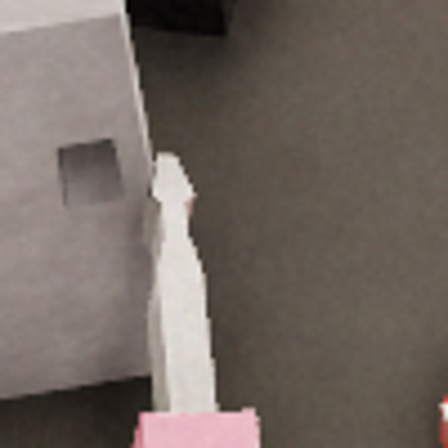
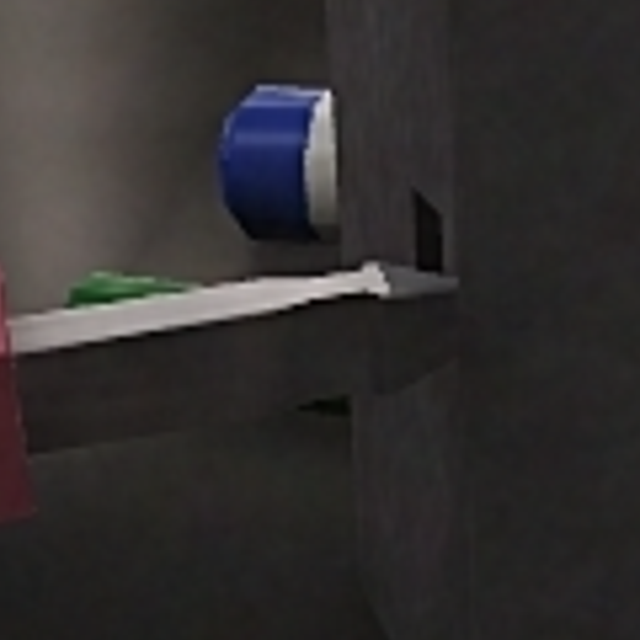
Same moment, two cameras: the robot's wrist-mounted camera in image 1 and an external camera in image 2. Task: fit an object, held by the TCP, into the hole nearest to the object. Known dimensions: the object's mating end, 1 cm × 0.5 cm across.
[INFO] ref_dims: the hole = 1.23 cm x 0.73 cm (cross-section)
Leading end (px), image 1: (162,170)
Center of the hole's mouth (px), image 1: (88,174)
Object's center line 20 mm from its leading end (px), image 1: (176,320)
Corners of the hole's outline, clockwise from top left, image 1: (49,148), (113,137), (126,198), (64,209)
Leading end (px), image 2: (458,317)
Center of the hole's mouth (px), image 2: (429,268)
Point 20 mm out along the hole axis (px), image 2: (198,306)
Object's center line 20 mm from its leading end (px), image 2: (211,356)
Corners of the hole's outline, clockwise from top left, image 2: (412,186), (441,214), (446,352), (418,318)
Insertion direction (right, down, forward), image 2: [0.97, -0.14, 0.19]
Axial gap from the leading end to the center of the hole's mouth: 0.5 mm
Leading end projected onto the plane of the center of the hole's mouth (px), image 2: (464,316)
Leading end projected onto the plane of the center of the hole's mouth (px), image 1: (161,166)

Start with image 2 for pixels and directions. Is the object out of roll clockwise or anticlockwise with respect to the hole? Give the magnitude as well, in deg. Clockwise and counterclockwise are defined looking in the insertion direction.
13° clockwise

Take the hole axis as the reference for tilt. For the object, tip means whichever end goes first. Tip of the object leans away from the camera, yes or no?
No

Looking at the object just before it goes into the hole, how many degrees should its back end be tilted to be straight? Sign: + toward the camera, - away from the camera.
+3°

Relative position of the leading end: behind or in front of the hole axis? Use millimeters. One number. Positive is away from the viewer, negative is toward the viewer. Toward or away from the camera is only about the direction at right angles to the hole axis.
-7.3

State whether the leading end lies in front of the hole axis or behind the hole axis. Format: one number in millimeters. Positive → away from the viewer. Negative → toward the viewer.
-7.3
